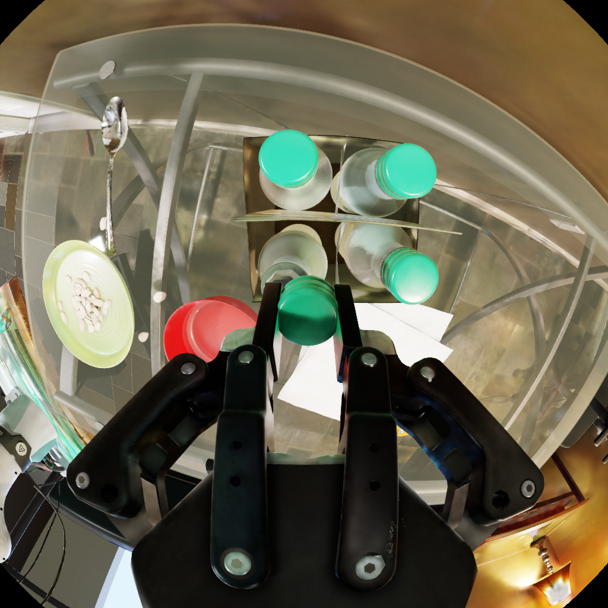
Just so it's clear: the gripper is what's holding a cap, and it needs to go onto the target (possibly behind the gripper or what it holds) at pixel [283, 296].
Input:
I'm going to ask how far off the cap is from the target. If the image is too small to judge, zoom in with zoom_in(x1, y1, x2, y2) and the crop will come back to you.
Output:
zoom_in(250, 220, 400, 370)
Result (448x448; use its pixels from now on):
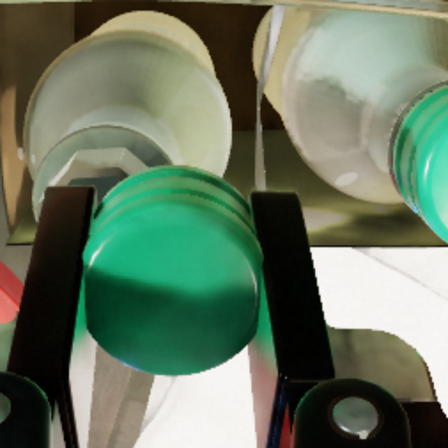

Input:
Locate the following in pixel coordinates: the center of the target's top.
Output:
(98, 228)

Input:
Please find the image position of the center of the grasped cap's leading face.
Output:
(174, 246)

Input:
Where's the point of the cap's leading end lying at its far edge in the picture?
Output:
(162, 322)

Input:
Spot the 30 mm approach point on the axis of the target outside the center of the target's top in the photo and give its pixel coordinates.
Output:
(76, 308)

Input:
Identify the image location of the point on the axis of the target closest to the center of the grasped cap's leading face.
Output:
(94, 243)

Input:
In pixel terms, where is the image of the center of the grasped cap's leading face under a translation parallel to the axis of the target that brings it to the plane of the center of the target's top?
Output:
(174, 231)

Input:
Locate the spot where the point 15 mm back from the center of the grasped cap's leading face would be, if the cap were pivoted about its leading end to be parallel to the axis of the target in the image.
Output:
(174, 286)

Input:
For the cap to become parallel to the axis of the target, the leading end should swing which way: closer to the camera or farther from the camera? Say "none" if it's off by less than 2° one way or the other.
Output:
farther

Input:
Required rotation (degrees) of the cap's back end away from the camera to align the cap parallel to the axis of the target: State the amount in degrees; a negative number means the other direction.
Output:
-3.7

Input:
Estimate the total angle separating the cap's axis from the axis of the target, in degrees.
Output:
3.7°
